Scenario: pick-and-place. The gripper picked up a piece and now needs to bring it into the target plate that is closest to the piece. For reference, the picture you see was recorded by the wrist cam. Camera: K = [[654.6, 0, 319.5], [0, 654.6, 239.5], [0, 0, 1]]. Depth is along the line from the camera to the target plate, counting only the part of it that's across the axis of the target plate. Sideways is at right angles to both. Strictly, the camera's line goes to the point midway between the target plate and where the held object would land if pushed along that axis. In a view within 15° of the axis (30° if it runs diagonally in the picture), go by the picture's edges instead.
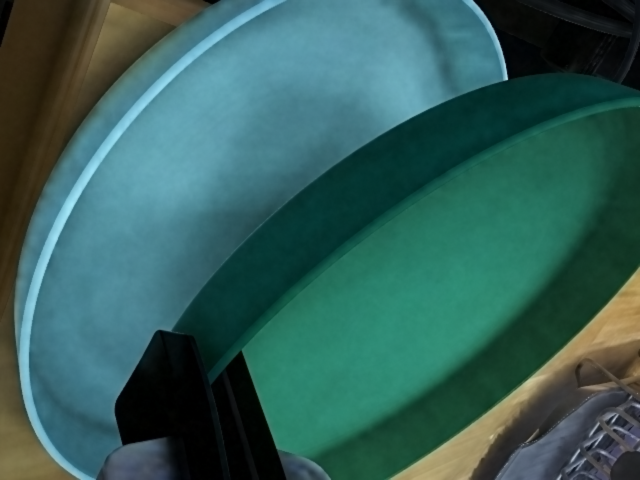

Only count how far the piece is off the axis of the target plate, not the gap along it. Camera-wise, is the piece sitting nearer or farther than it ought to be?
farther
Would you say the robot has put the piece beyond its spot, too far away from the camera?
Yes
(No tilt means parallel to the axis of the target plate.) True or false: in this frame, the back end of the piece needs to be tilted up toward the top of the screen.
True
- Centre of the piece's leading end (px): (400, 308)
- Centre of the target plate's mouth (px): (319, 270)
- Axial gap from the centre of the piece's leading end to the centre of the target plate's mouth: 25.3 mm
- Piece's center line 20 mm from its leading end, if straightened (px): (449, 347)
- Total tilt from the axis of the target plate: 12°
